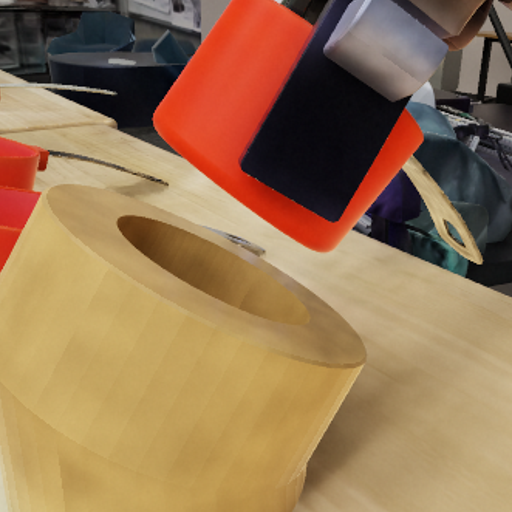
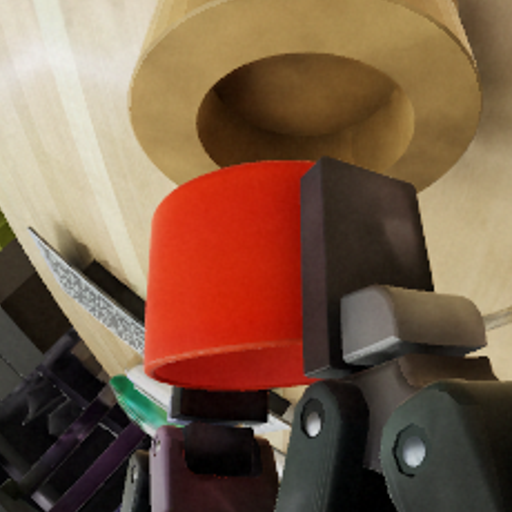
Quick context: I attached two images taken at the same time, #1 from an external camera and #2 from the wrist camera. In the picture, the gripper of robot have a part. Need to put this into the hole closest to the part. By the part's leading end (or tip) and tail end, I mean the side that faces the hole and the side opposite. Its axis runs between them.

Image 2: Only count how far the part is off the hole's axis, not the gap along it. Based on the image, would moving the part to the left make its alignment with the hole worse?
Yes
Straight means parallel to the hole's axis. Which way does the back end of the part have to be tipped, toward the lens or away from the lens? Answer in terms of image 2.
Toward the lens
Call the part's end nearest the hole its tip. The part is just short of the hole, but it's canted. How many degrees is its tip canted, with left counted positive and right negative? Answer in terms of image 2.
+7.7°
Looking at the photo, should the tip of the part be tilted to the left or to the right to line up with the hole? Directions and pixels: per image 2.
To the right.
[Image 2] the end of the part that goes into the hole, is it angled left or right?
left
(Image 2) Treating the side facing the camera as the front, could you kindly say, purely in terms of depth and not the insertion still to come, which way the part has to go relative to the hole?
Toward the front
